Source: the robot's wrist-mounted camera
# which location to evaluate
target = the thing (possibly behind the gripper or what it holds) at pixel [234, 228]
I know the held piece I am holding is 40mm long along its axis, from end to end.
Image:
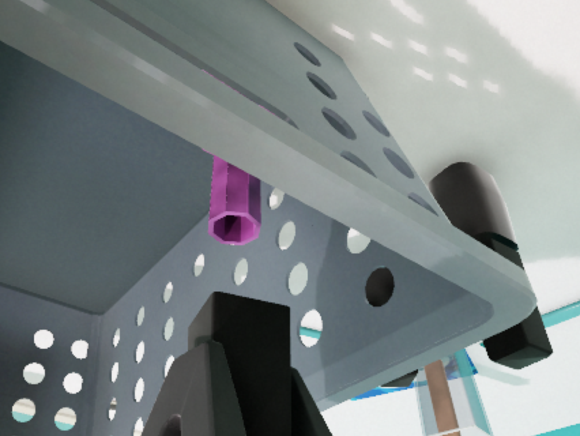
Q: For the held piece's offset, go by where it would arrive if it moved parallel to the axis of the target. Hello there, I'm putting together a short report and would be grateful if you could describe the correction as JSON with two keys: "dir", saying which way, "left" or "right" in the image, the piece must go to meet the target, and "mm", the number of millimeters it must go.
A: {"dir": "left", "mm": 1.7}
